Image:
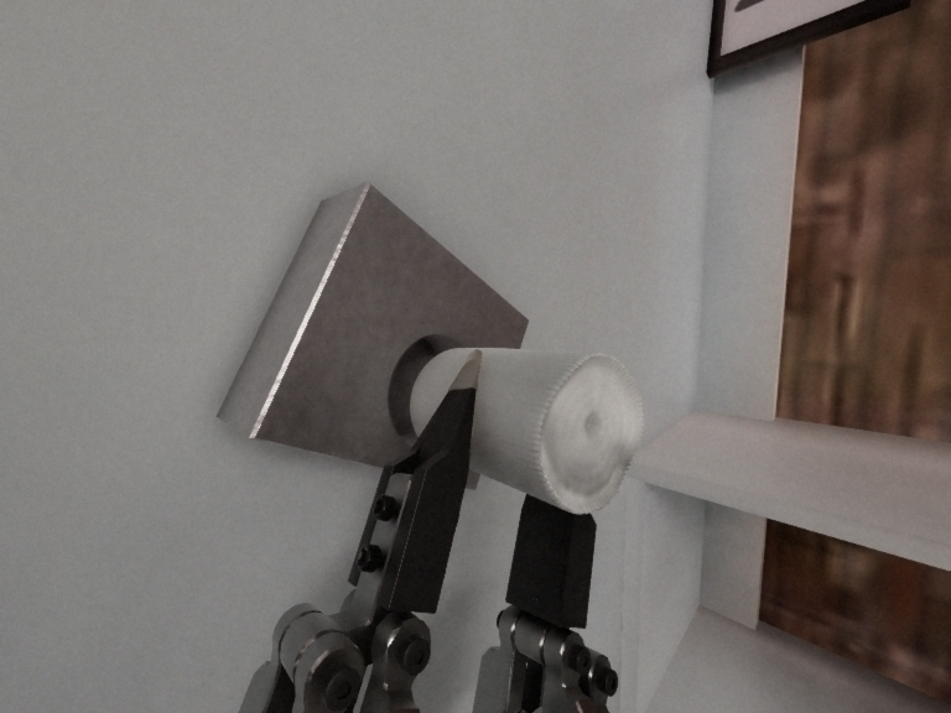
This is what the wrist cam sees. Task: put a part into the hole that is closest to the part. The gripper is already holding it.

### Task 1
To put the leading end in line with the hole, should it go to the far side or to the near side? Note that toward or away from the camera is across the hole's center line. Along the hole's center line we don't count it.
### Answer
Near side

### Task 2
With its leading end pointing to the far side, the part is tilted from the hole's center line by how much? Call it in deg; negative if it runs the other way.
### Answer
13

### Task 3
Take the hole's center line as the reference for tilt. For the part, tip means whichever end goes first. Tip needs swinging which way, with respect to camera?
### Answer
Toward the camera.
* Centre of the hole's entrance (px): x=436, y=391
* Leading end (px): x=455, y=401
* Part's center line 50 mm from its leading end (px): x=557, y=423
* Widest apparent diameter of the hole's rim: 117 px
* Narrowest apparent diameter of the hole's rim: 85 px
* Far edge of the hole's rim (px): x=473, y=399
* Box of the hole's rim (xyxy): [387, 334, 475, 448]
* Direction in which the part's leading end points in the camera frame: [-0.56, -0.02, 0.83]
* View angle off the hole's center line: 42°
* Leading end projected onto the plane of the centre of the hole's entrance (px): x=446, y=399
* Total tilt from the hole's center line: 13°
